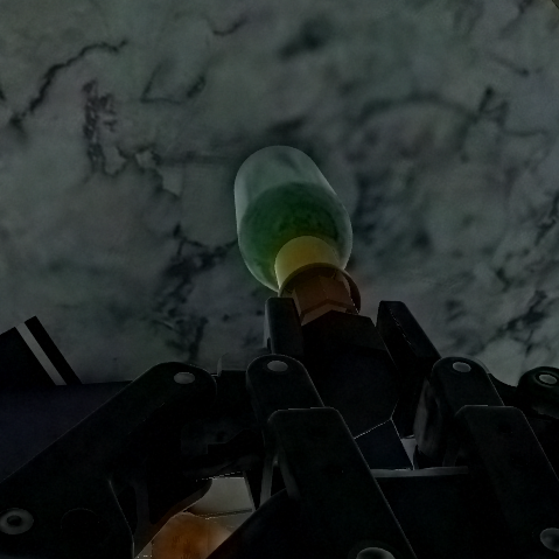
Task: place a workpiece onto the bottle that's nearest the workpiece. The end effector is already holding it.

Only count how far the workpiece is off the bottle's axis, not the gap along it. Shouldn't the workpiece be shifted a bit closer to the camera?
No

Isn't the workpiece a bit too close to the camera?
Yes
